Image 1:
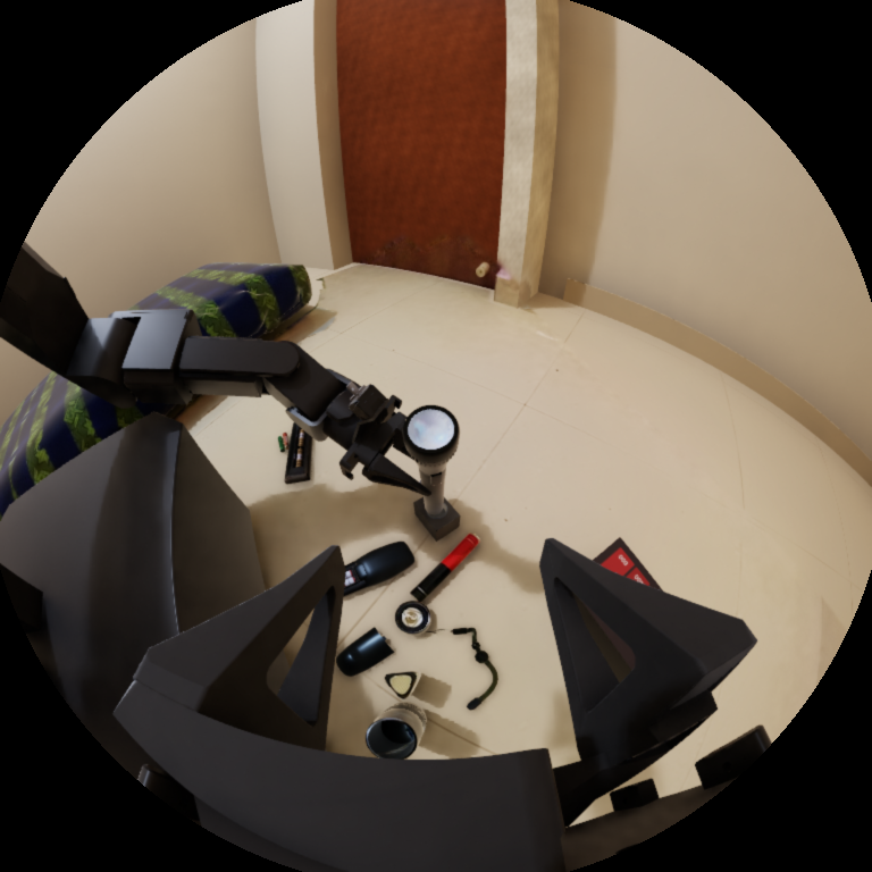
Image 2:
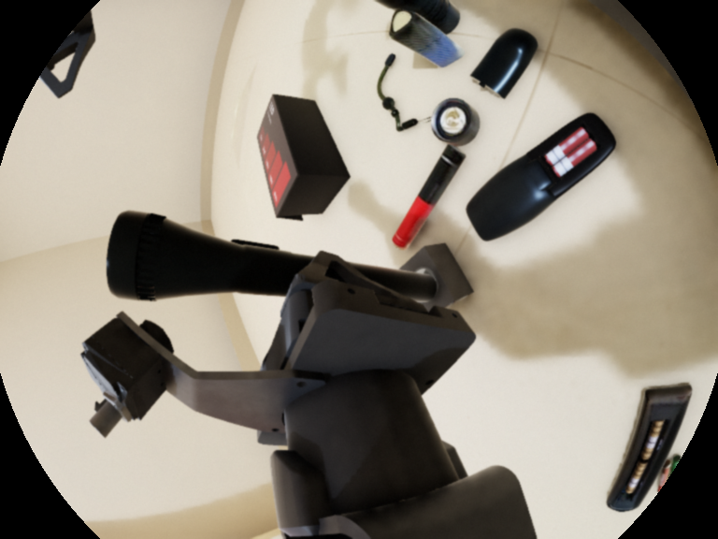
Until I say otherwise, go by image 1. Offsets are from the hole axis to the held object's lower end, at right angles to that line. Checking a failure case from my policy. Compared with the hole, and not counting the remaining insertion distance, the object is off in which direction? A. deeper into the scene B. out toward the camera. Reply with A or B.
A
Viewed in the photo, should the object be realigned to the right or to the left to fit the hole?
Right
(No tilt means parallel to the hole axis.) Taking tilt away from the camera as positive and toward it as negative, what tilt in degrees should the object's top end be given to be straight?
+15°
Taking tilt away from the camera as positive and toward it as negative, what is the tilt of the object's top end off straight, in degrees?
-15°
